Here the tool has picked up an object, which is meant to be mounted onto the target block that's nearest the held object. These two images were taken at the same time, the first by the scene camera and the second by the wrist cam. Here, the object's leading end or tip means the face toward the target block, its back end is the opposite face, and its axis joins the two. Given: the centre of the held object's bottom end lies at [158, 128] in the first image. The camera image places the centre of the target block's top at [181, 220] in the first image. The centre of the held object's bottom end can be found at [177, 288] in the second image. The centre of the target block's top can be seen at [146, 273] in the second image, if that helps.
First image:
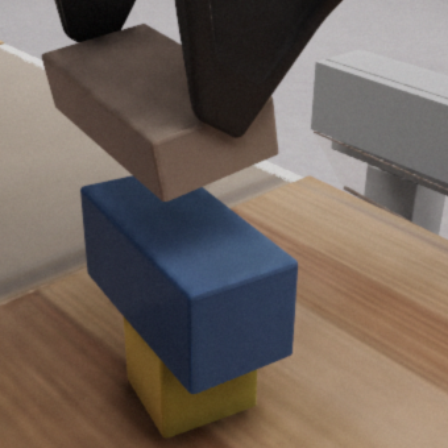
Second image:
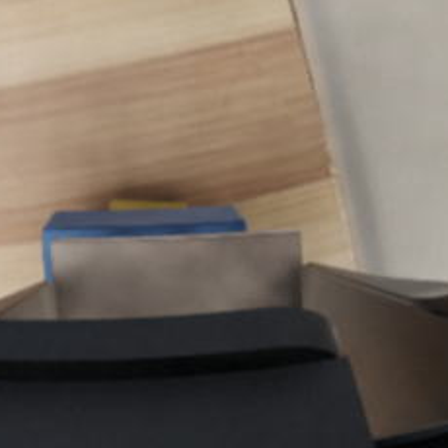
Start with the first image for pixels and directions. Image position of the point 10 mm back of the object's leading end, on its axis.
[150, 88]

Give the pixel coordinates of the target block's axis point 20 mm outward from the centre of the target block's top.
[180, 142]

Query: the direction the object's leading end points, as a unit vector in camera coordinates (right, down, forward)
[0.08, 0.81, 0.58]

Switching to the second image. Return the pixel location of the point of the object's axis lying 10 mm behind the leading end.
[179, 294]

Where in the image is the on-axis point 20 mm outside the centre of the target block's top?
[147, 294]

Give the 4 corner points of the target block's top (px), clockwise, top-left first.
[40, 227], [247, 220], [250, 312], [46, 319]

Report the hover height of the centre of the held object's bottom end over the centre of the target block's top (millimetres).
21.0 mm

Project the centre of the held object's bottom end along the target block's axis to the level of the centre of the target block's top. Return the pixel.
[173, 267]

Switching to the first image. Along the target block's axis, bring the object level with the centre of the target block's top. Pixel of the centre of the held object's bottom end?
[161, 208]

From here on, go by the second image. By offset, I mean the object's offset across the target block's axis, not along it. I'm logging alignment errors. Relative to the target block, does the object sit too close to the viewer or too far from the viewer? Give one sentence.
It sits too close to the viewer.

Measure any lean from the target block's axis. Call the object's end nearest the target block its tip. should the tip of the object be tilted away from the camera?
no
